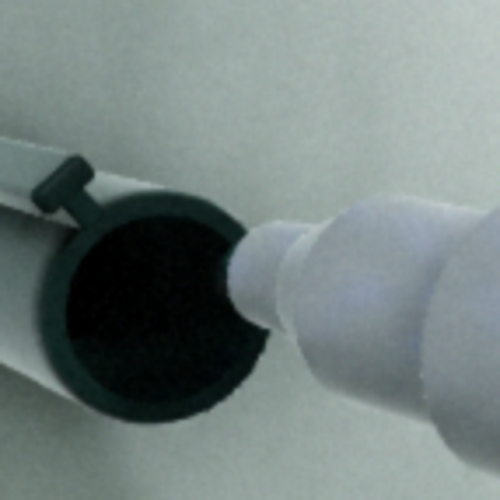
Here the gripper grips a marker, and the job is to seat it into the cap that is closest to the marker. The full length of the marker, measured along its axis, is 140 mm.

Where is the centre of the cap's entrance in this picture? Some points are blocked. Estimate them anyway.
(161, 309)
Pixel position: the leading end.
(234, 264)
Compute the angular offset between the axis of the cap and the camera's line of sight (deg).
19°
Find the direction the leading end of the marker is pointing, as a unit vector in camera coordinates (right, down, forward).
[-0.76, -0.14, 0.63]
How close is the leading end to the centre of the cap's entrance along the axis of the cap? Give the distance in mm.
13 mm
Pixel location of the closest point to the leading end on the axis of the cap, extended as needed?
(222, 330)
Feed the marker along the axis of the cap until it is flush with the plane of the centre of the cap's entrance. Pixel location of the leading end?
(172, 246)
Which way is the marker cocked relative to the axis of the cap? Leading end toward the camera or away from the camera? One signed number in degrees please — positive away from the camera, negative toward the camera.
-16
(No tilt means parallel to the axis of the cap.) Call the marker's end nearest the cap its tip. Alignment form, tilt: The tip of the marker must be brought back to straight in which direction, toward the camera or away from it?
The tip must be brought back 16° away from the camera.
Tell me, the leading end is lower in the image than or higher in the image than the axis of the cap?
higher
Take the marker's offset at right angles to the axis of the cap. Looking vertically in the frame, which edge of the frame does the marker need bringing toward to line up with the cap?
The bottom edge
